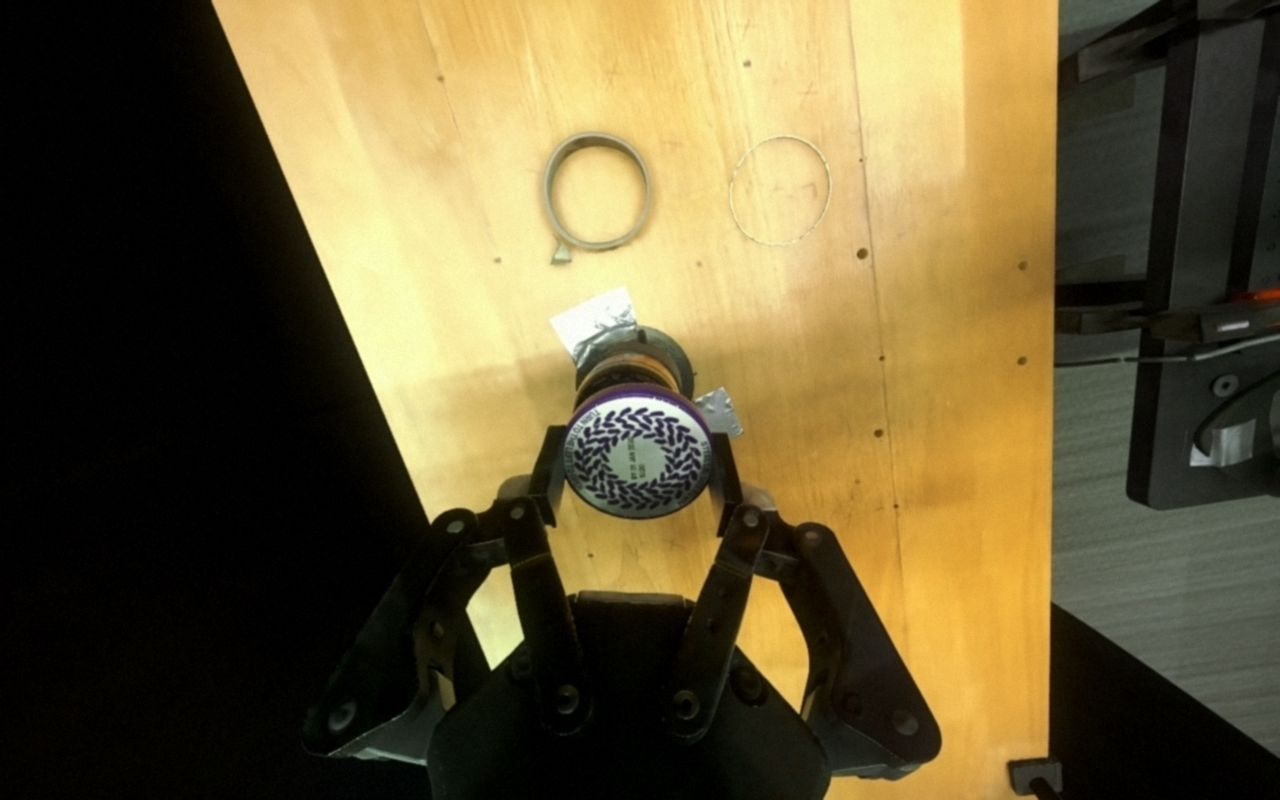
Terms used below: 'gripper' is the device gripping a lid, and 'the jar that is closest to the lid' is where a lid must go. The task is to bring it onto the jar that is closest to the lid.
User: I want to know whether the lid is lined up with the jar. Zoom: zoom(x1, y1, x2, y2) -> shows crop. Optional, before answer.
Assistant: zoom(480, 260, 770, 550)
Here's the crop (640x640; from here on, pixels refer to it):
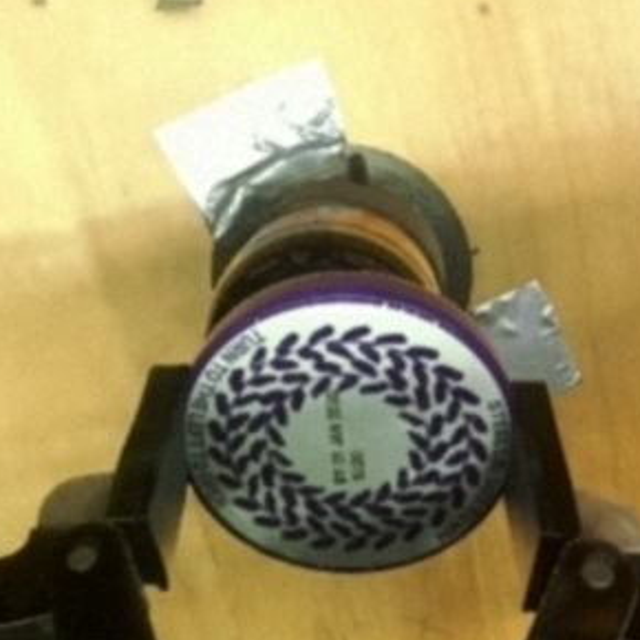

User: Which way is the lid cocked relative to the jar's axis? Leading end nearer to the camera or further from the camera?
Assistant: nearer

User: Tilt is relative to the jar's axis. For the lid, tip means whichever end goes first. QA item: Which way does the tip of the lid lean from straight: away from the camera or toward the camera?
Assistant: The tip leans 13° toward the camera.

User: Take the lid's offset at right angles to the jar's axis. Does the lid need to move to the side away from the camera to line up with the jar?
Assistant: Yes

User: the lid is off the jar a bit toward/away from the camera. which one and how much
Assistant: toward, 6.4 mm

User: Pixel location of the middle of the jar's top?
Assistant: (317, 378)

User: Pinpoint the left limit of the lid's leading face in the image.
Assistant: (185, 397)

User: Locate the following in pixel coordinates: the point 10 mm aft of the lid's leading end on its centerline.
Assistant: (347, 447)

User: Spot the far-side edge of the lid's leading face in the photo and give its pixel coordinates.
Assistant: (327, 540)

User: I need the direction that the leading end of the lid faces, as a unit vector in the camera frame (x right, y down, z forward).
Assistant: [0.02, -0.45, 0.89]

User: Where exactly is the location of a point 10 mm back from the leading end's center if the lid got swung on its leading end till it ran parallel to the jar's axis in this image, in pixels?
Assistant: (346, 436)

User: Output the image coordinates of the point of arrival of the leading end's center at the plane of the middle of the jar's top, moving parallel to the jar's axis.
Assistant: (353, 359)
